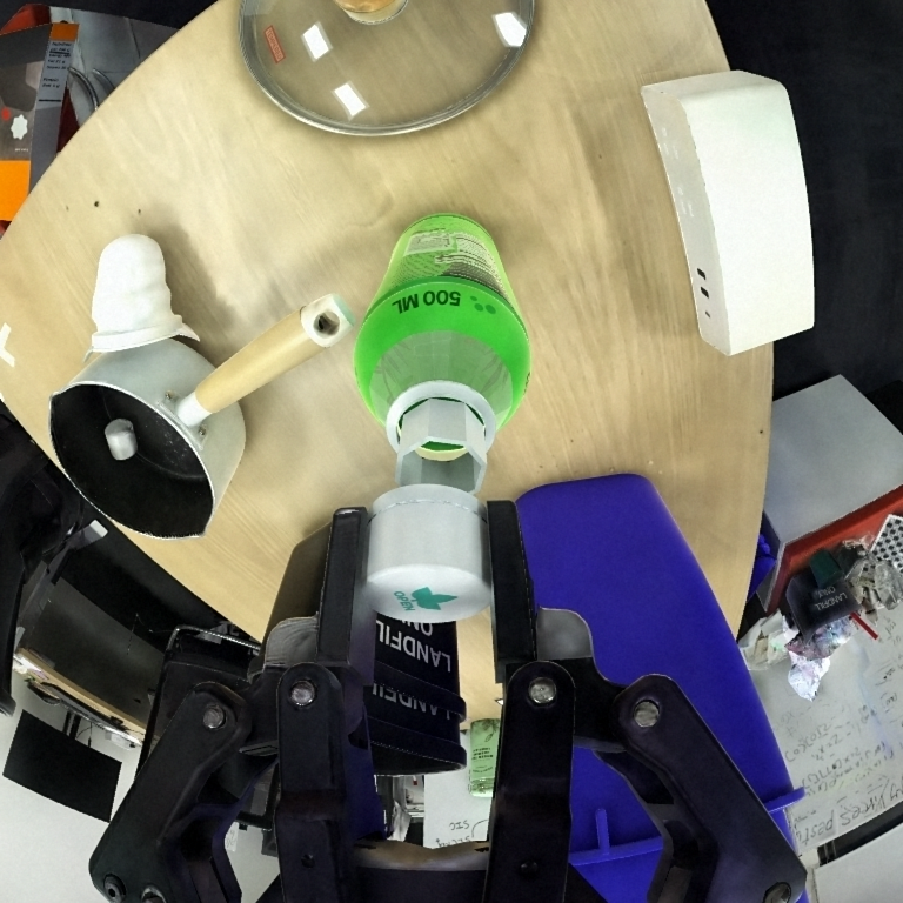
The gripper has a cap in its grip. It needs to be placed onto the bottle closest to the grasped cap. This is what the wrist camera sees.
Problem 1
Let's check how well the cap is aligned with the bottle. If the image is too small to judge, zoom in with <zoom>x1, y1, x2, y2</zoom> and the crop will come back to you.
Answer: <zoom>330, 420, 560, 650</zoom>
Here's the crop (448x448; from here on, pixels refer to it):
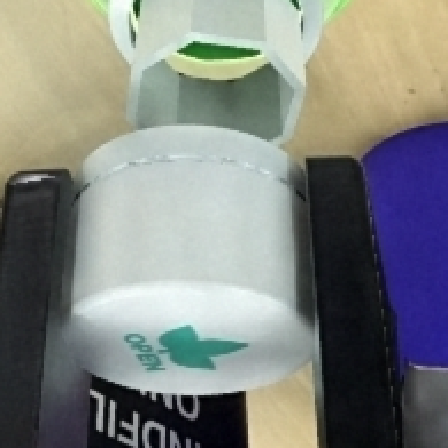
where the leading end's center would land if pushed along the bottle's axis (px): (195, 121)

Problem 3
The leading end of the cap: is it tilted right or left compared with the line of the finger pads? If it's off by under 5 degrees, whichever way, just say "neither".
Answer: neither
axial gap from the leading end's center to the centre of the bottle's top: 14 mm
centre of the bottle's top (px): (213, 104)
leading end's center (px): (192, 198)

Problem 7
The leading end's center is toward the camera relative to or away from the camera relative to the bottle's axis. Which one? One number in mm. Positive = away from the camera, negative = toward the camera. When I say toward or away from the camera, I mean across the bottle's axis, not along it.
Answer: 3

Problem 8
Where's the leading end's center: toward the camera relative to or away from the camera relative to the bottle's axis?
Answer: away
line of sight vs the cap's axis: 56 degrees

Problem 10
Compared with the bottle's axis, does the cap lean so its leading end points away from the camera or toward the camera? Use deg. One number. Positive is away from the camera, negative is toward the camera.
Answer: -7

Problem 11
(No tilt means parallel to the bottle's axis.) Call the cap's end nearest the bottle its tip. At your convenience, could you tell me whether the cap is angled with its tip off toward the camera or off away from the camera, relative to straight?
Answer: Toward

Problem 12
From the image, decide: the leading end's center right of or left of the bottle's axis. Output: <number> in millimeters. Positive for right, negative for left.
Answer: -2

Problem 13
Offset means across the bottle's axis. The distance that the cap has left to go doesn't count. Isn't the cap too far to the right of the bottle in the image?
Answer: No
